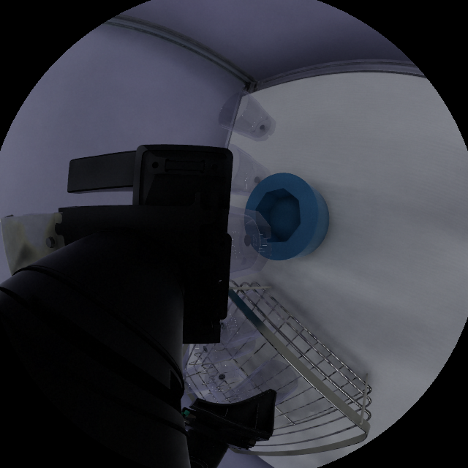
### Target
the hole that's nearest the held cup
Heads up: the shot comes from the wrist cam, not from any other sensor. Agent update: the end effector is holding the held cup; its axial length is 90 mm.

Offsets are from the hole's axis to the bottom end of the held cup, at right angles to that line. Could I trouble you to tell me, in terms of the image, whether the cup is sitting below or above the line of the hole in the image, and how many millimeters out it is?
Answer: Below, 34.8 mm
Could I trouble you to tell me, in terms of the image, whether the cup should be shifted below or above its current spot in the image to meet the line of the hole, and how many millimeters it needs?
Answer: Above, 34.8 mm
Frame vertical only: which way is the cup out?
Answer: Toward the bottom
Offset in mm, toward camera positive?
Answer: 14.1 mm
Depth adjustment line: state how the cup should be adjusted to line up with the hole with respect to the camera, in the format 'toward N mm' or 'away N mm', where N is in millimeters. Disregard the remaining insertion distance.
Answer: away 14.1 mm
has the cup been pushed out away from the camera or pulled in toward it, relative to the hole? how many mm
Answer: pulled in toward the camera, 14.1 mm
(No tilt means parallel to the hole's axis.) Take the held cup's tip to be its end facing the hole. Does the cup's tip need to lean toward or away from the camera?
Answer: It needs to lean away from the camera.
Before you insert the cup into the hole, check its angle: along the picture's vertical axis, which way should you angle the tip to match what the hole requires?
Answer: Down
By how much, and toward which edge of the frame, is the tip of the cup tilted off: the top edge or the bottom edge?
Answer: 4° toward the top edge
